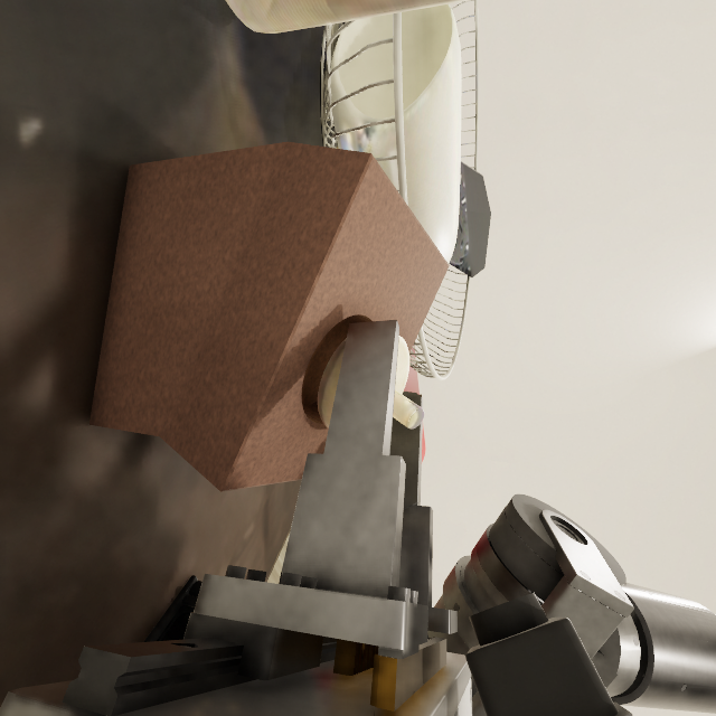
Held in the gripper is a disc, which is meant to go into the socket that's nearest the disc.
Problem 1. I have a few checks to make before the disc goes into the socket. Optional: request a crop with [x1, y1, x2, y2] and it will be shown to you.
[280, 280, 490, 490]
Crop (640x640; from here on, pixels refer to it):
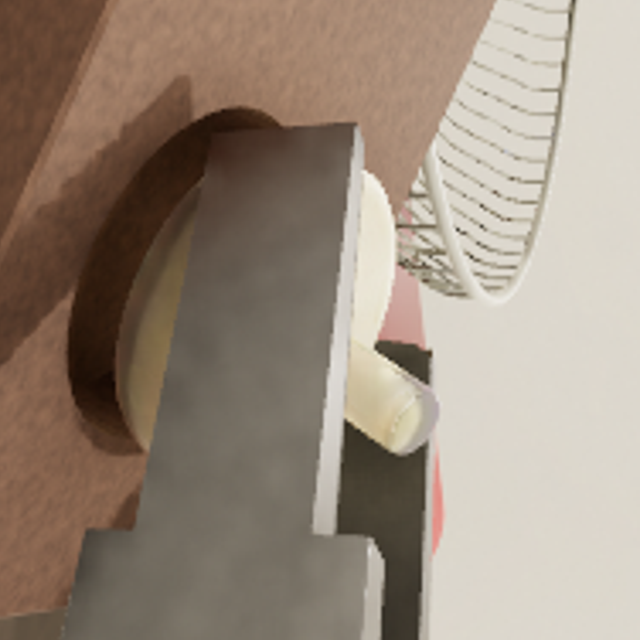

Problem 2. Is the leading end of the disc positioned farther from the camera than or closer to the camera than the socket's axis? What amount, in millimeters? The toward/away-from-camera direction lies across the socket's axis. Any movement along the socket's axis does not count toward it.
Farther, 5.8 mm

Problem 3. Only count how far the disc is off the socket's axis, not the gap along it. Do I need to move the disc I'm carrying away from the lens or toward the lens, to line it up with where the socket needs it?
I need to move it toward the lens.
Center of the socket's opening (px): (194, 276)
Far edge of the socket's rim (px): (267, 314)
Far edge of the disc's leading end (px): (293, 332)
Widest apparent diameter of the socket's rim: 360 px
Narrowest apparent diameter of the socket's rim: 186 px
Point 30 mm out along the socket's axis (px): (411, 387)
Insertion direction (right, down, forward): [-0.78, -0.37, 0.50]
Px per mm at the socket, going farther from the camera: 4.4
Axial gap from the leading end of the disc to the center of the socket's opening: 1.9 mm
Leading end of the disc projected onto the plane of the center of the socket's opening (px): (213, 292)
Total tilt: 1 degree
